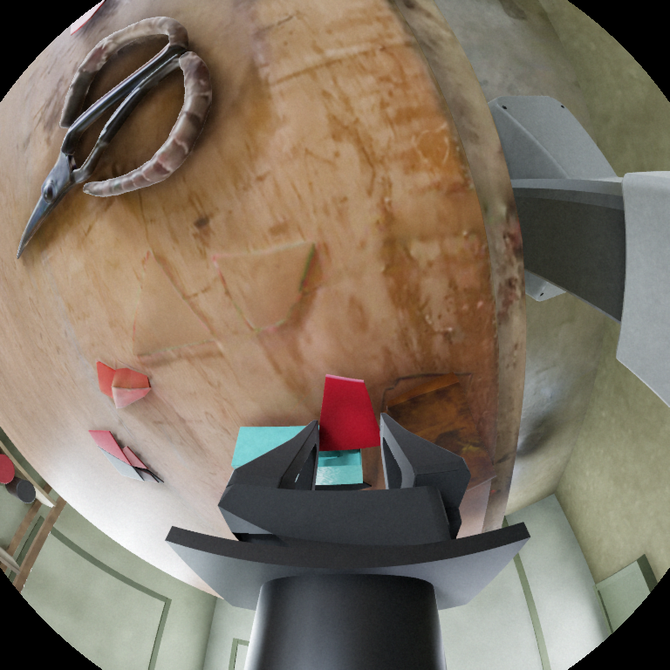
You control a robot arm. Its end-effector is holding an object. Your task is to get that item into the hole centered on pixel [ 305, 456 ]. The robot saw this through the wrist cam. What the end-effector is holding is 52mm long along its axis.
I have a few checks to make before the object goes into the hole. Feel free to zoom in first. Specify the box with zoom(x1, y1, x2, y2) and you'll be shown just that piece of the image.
zoom(210, 310, 460, 560)
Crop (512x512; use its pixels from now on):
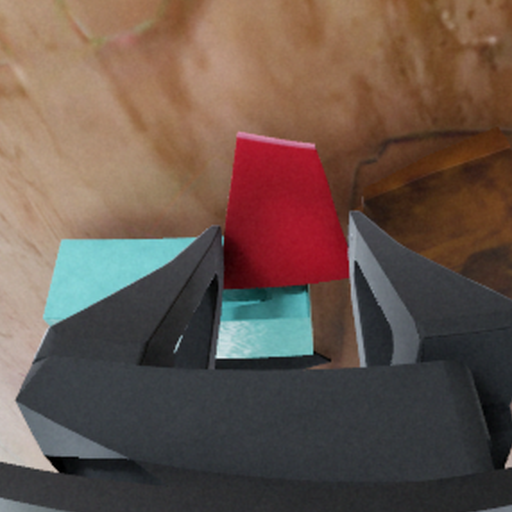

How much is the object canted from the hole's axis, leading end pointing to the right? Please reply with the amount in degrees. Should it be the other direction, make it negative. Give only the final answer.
-5

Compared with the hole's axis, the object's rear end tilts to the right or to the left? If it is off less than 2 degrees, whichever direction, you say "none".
right

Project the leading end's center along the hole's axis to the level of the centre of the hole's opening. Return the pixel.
(288, 291)

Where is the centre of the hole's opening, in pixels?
(195, 299)

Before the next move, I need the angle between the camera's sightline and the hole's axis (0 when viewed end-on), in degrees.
29 degrees

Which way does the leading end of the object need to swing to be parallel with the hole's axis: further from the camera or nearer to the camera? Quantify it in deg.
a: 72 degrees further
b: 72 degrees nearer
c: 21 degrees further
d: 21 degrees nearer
c

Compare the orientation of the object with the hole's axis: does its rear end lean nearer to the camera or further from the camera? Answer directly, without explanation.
further

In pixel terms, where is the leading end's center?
(287, 285)

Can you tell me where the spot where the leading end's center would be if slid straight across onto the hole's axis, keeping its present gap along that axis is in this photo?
(192, 293)

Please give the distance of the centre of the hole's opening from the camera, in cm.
18.4 cm

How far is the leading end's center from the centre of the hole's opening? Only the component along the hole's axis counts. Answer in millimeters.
4.4 mm

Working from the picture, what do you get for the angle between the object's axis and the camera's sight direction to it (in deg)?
50 degrees

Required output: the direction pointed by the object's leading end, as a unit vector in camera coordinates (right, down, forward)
[0.11, 0.95, 0.28]
